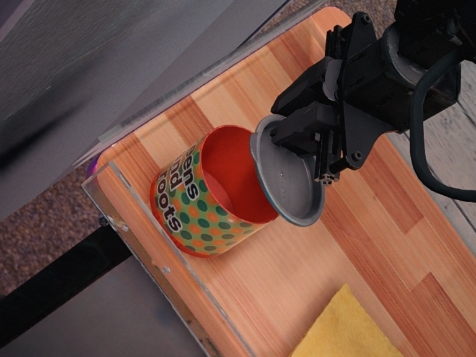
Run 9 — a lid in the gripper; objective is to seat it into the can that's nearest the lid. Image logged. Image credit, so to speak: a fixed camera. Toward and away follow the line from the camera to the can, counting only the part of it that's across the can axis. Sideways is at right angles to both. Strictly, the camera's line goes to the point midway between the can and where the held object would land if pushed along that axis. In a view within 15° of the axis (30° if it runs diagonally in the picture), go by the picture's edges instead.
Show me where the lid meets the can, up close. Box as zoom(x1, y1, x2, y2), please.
zoom(90, 80, 340, 330)
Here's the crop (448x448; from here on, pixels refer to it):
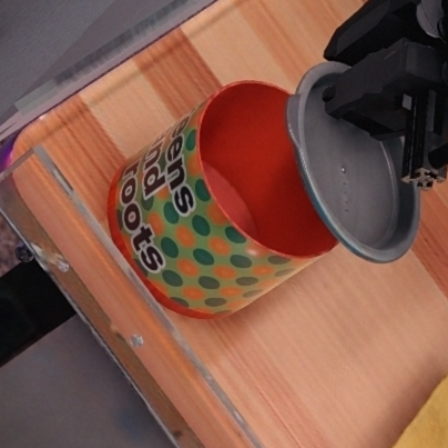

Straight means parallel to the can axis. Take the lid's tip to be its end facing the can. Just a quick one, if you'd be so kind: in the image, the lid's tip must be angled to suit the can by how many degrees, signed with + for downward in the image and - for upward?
+11.6°

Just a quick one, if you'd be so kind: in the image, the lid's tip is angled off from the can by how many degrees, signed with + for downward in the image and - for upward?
-11.6°

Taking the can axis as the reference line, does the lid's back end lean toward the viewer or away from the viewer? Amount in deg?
away, 10.8°
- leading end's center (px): (343,167)
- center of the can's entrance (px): (277,168)
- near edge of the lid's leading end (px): (305,198)
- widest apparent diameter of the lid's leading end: 177 px
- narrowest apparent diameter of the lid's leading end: 91 px
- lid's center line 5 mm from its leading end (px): (356,162)
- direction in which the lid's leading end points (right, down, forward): [-0.78, 0.30, 0.54]
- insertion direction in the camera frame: [-0.59, 0.41, 0.70]
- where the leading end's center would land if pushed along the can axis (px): (289,204)
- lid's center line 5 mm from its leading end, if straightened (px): (353,160)
